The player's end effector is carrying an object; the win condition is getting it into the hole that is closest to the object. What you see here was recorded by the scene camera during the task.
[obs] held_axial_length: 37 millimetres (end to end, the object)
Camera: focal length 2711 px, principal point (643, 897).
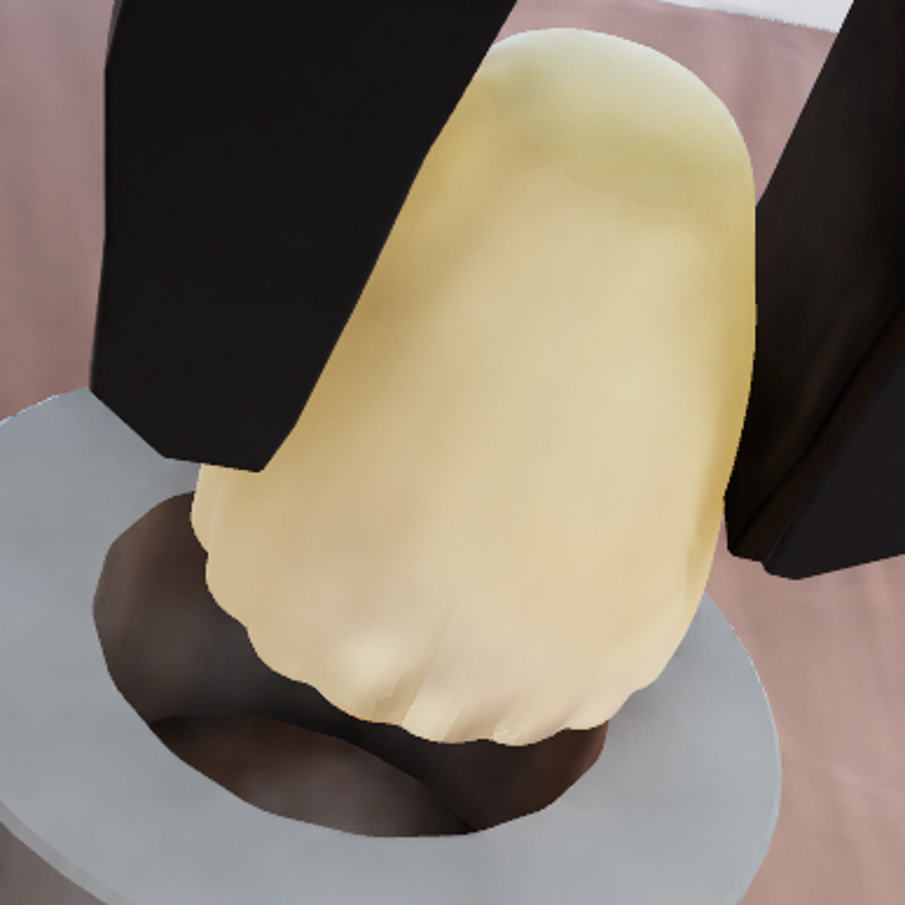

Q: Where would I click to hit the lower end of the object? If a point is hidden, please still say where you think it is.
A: (434, 573)
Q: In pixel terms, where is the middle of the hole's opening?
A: (360, 651)
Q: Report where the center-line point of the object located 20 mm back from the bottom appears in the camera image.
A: (535, 332)
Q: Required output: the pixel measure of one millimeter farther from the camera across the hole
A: 10.3
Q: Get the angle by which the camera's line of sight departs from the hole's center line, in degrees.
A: 50
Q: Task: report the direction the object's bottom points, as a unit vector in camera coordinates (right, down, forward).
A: [-0.35, 0.61, 0.72]
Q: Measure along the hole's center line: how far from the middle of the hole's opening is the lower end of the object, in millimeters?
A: 4 mm
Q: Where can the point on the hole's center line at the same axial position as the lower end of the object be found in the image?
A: (377, 602)
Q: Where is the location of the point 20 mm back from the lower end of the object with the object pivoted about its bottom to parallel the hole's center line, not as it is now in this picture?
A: (528, 314)
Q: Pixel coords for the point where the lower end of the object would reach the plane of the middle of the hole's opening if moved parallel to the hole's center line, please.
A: (417, 620)
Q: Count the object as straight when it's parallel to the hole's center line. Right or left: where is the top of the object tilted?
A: right
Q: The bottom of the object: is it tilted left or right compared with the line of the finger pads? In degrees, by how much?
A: 1 deg right
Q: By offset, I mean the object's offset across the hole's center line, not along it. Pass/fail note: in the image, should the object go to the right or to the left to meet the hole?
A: To the left
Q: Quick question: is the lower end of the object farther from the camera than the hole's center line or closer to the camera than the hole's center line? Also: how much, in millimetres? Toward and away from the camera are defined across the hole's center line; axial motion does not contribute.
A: 5 mm farther
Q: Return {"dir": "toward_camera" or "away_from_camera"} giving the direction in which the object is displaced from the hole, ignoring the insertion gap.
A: {"dir": "away_from_camera"}
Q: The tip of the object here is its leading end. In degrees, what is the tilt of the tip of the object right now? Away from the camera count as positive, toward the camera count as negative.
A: +4°
